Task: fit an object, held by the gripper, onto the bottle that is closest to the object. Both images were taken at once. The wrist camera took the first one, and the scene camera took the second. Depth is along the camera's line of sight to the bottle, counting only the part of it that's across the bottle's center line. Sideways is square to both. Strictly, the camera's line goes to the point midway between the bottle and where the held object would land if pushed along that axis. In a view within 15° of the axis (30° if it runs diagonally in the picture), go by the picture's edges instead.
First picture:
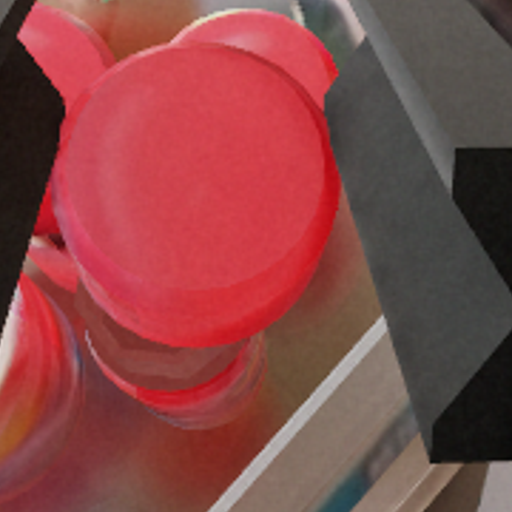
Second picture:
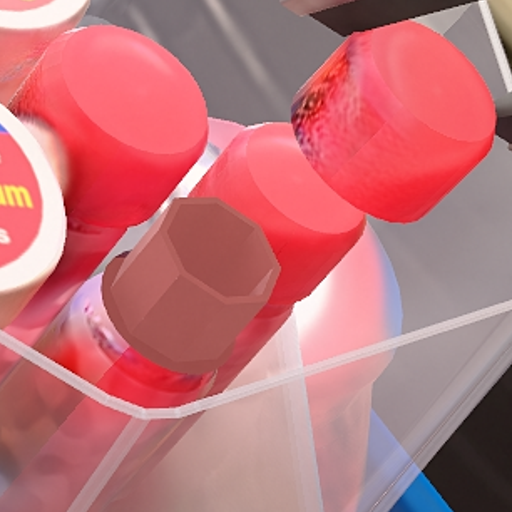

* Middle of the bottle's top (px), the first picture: (156, 283)
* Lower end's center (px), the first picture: (196, 221)
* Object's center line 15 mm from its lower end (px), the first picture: (195, 179)
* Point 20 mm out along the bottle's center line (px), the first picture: (139, 252)
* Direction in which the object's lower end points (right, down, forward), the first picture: [-0.03, 0.27, 0.96]
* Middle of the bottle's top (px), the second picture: (221, 249)
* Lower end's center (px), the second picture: (361, 153)
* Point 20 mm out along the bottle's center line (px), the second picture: (281, 177)
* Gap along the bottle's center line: 32.1 mm
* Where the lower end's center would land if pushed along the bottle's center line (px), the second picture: (261, 268)
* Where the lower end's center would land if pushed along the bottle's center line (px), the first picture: (212, 277)

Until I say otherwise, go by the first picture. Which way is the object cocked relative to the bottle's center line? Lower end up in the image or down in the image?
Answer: Down

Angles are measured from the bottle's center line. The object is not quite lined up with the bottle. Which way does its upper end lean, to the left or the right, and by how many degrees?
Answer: To the right, 3.8°

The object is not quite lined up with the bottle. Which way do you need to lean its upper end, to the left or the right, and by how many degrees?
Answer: To the left, 3.8°

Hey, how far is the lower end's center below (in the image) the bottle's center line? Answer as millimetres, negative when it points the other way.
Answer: -0.7

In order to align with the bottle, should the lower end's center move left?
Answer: Yes

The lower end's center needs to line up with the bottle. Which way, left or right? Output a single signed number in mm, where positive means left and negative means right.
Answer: 7.9

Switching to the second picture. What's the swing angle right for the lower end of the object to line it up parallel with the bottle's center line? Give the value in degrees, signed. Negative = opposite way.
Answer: 2.8

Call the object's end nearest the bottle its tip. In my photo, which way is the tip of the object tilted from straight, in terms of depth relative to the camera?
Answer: Toward the camera

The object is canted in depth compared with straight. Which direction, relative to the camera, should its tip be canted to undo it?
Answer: Away from the camera
